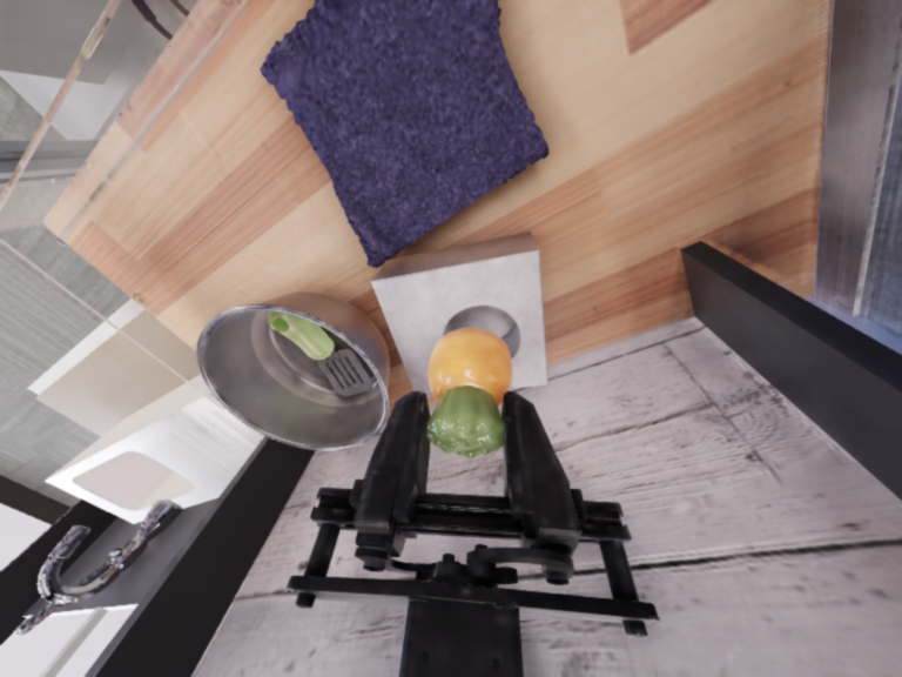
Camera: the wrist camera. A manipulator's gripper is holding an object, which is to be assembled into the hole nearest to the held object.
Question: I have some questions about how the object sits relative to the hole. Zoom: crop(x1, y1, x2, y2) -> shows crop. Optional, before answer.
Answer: crop(320, 200, 590, 470)
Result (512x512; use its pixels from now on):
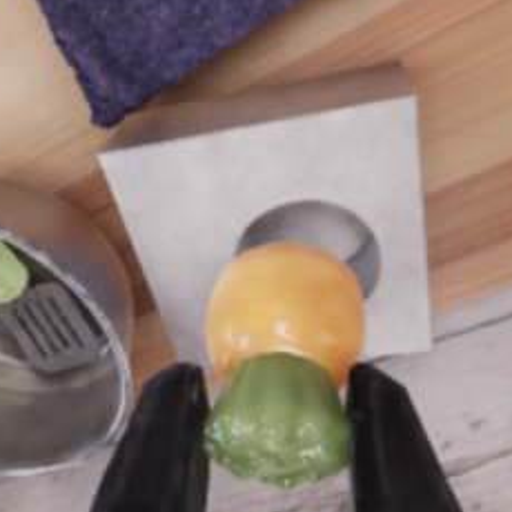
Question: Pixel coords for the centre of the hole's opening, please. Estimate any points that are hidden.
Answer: (306, 266)
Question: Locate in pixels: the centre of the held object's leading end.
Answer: (288, 290)
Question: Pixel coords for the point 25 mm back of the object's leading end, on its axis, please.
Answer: (283, 369)
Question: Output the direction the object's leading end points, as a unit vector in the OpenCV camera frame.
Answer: [0.09, -0.69, 0.72]
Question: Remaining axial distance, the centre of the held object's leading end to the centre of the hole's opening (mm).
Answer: 20.4 mm
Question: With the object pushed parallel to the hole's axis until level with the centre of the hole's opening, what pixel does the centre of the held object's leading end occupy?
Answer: (290, 248)
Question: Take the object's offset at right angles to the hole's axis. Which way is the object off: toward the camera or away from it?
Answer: Toward the camera, 6.1 mm.
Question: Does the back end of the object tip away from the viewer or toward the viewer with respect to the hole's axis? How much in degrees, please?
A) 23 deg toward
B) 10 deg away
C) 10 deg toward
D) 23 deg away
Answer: B
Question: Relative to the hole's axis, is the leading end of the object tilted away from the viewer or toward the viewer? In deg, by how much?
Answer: 10 deg toward
